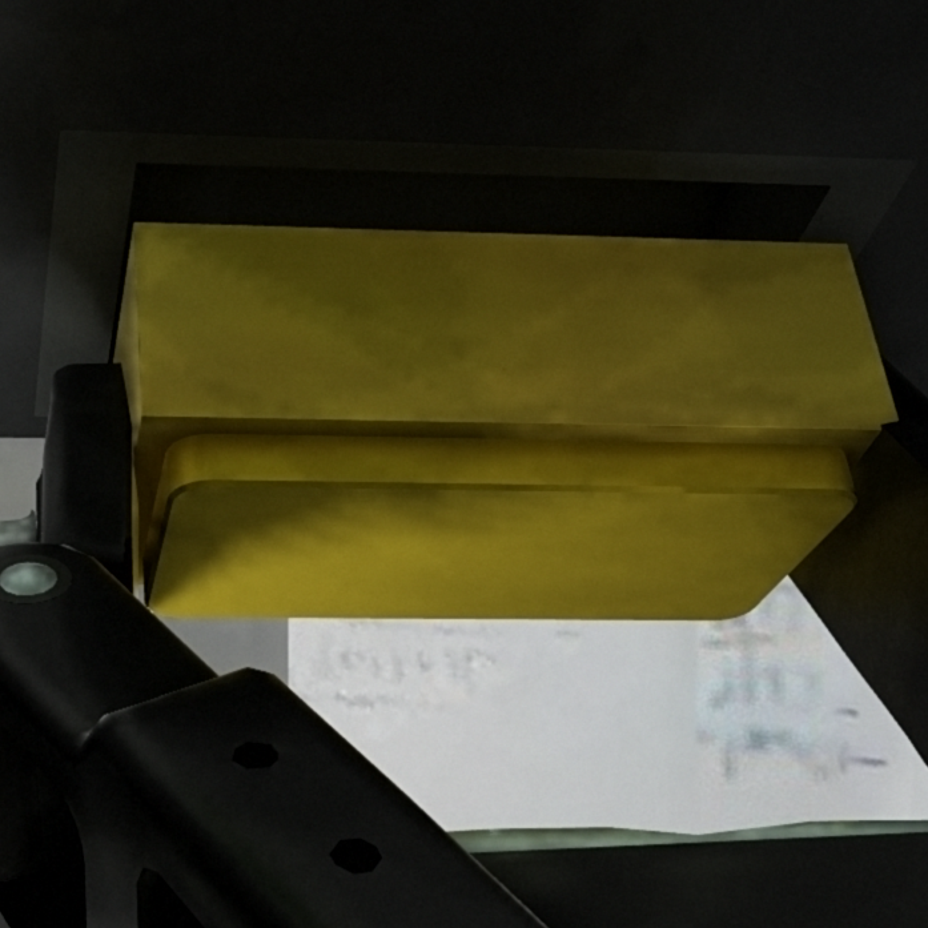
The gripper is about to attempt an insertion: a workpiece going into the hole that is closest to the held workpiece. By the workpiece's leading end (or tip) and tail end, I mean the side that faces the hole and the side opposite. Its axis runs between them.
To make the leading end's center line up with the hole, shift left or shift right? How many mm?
0.3 mm right
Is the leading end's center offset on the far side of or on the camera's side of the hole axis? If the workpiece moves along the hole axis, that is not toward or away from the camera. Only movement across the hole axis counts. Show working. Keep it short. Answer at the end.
Leading end at [452, 333], hole at [447, 296]
Gap along the axis ≈ 6.5 mm
Pushed straight in, it lands at [441, 282]
Its miss has a component of 15.7 px towards the camera
Scale that way ≈ 6.59 px/mm
Offset = 15.7 / 6.59 = 2.4 mm
Answer: Camera's side
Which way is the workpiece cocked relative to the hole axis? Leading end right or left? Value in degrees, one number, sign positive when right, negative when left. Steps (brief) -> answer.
Leading end at [452, 333]
20 mm back along its center line: [480, 521]
If it were straight, that would be at [492, 506]
The difference has a component of 14.9 px left
At about 11.48 px/mm, that's 14.9 / 11.48 = 1.3 mm
Its tail end leans asin(1.3 / 20) = 4° that way, so its leading end points right
Answer: 4
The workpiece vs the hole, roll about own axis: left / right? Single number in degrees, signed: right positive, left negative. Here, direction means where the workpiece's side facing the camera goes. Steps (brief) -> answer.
Across its leading end, its midline runs from [118, 325] to [773, 341]
Matched to the hole, that would run from [119, 321] to [771, 344]
So it's rolled about 1° left
Answer: -1
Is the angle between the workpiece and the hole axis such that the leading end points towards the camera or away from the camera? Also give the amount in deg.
6° towards
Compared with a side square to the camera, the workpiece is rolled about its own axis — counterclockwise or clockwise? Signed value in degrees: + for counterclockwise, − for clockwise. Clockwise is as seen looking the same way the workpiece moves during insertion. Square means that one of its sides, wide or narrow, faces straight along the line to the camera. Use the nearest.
-19
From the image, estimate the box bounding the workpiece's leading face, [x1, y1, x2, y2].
[105, 221, 848, 423]
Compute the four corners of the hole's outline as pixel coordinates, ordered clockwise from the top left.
[136, 162], [831, 185], [700, 405], [103, 396]
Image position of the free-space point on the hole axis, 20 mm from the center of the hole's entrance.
[485, 461]
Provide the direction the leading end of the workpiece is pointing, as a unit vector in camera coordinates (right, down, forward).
[-0.04, -0.87, 0.49]
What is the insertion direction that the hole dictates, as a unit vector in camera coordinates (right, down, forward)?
[-0.07, -0.80, 0.59]
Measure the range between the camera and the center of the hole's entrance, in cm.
17.0 cm
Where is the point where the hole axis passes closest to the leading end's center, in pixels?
[459, 347]
